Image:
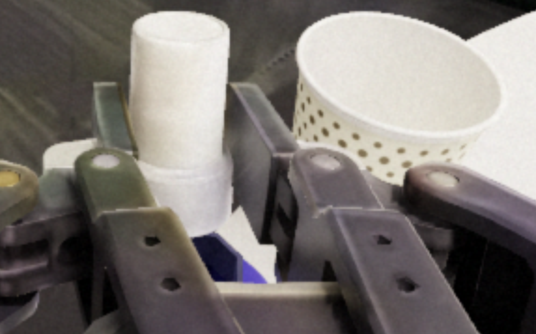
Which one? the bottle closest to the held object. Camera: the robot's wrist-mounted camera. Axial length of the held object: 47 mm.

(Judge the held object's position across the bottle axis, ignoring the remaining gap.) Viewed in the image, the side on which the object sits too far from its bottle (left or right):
Left
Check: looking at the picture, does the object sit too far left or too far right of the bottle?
Too far left
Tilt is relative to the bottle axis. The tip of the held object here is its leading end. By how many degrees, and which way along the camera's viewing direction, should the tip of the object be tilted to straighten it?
13° away from the camera
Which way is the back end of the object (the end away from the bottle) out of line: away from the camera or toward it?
Away from the camera
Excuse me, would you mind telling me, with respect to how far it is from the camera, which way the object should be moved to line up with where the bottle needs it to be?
Nearer the camera
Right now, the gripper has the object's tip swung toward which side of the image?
Right
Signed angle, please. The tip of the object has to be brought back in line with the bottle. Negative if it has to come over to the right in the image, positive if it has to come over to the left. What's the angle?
3°
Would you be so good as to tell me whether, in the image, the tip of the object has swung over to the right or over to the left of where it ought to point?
It has swung 3° over to the right.
